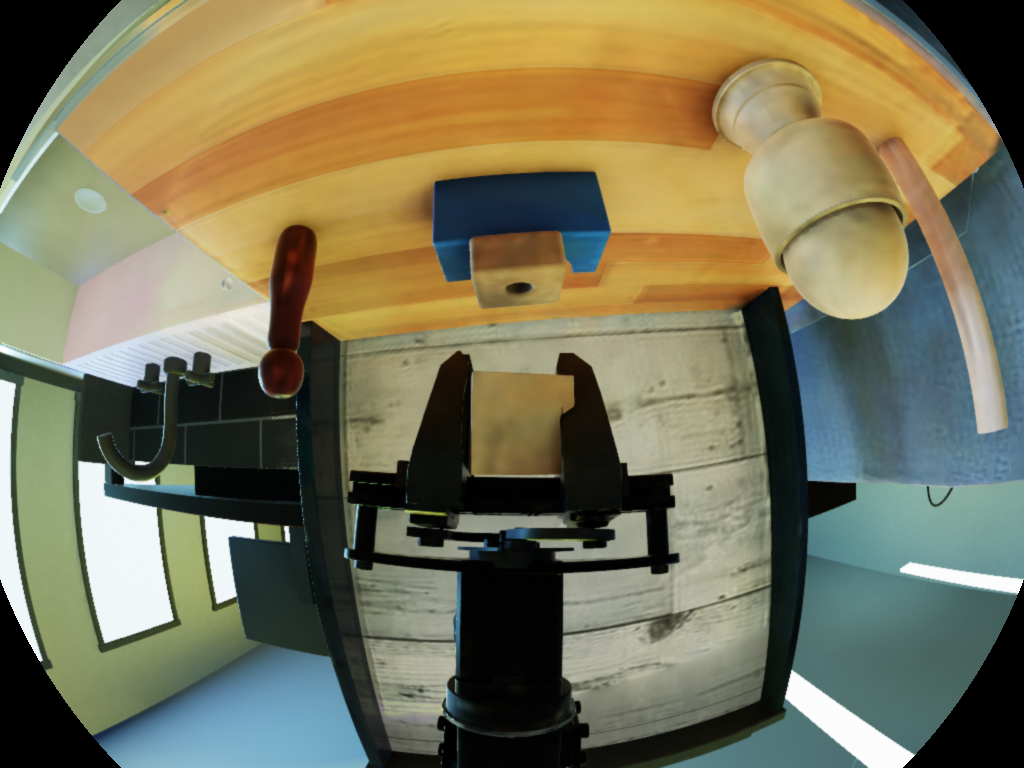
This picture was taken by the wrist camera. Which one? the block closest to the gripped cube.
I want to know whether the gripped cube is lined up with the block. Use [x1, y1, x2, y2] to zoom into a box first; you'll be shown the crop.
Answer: [280, 150, 650, 520]
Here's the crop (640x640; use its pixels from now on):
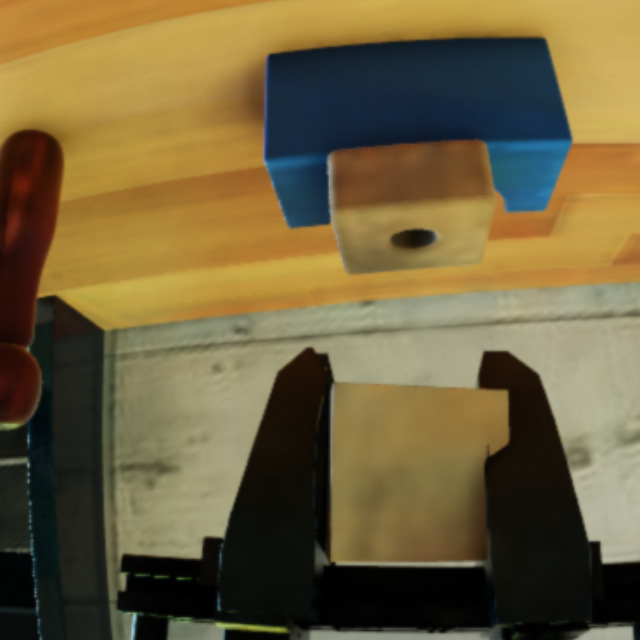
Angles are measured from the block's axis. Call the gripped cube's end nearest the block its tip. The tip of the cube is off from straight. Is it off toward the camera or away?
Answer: toward
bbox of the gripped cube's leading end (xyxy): [323, 381, 508, 415]
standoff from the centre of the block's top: 31.2 mm
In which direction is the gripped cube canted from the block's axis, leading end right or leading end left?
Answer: right
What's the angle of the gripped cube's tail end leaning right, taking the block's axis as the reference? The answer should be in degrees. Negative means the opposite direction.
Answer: -5
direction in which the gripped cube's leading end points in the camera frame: [0.01, -0.99, 0.17]
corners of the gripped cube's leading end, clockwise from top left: (333, 381), (508, 389), (463, 415), (323, 410)
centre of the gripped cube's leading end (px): (407, 400)
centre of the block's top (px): (414, 242)
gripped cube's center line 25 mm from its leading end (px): (406, 536)
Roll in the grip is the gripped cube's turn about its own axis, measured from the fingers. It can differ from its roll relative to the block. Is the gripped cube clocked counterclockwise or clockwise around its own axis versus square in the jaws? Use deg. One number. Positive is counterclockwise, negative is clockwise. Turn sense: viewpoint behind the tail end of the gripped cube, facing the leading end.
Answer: -11
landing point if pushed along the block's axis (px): (393, 248)
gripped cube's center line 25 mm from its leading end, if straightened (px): (419, 536)
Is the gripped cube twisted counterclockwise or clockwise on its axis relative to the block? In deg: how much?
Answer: clockwise, 11 degrees
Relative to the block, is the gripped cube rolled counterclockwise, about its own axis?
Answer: no
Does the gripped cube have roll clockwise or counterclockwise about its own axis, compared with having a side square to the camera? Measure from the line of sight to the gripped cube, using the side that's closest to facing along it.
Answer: clockwise
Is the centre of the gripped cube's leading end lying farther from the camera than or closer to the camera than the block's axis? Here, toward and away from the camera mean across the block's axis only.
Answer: farther
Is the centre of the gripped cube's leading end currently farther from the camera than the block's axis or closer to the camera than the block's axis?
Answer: farther
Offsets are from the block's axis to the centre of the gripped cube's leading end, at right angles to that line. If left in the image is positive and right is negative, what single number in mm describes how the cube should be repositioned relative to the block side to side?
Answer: -4.2 mm
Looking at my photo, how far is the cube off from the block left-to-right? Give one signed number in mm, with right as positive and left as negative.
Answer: -4.2 mm
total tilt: 6 degrees
